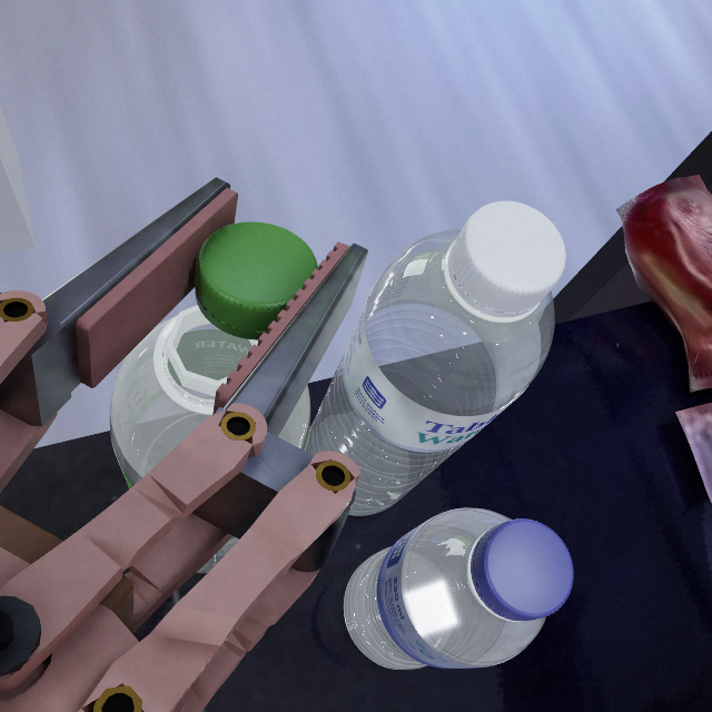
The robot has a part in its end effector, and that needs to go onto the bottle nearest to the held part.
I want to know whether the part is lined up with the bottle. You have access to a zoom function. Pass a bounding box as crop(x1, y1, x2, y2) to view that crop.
crop(120, 170, 400, 450)
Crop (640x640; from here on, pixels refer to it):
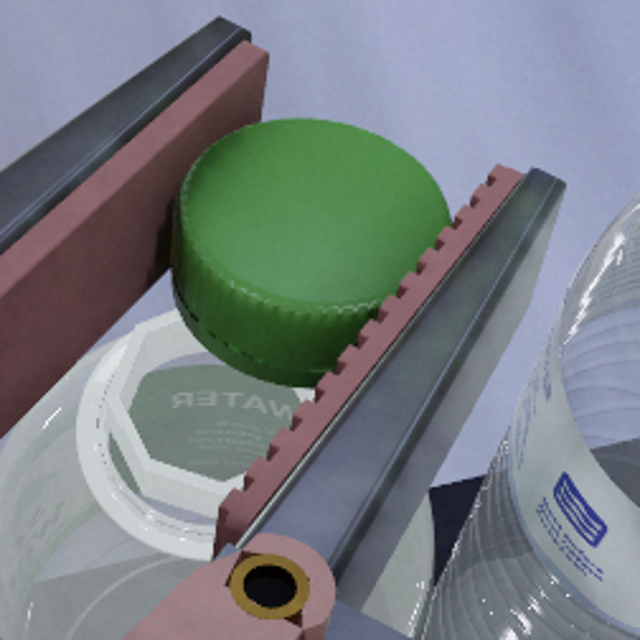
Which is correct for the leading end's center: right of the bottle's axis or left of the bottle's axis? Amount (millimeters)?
Right, 8.6 mm
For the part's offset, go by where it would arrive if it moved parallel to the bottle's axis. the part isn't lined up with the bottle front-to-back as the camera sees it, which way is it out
back, away from the camera
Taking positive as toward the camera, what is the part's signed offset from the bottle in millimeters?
-9.9 mm
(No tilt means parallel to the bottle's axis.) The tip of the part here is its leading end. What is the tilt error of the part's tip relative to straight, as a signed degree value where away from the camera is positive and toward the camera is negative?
-14°
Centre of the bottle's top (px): (218, 392)
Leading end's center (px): (308, 283)
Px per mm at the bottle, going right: 9.3
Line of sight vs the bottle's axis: 24 degrees
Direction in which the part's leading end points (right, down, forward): [-0.19, 0.60, 0.78]
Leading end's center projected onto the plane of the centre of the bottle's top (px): (303, 319)
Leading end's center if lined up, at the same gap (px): (219, 358)
